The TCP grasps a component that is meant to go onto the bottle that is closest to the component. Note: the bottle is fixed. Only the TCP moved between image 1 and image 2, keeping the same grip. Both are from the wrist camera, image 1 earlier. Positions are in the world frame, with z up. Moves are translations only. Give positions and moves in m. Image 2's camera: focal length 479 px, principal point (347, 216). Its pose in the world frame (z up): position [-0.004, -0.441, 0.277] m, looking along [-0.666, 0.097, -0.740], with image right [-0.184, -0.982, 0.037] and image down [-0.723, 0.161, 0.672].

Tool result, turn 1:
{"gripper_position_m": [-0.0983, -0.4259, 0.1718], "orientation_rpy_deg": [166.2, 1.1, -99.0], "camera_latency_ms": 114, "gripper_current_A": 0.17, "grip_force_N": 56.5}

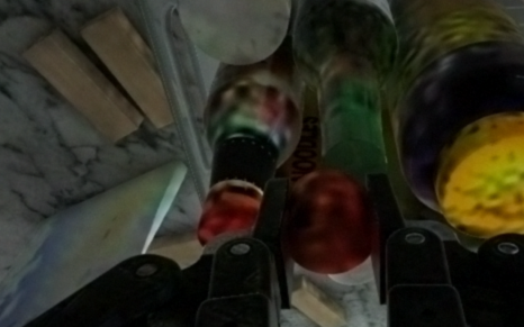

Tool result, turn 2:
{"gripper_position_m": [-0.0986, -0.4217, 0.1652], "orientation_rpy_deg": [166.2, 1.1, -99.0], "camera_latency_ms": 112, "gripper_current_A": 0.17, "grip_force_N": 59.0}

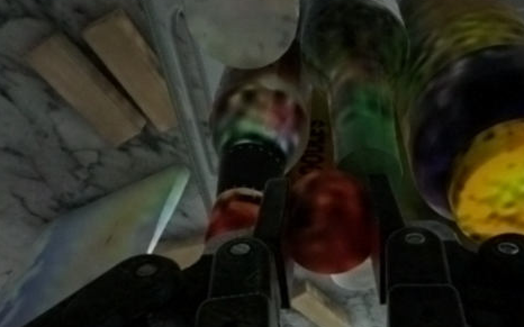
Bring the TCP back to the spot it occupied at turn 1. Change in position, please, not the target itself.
[0.0003, -0.0042, 0.0066]
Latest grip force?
59.0 N
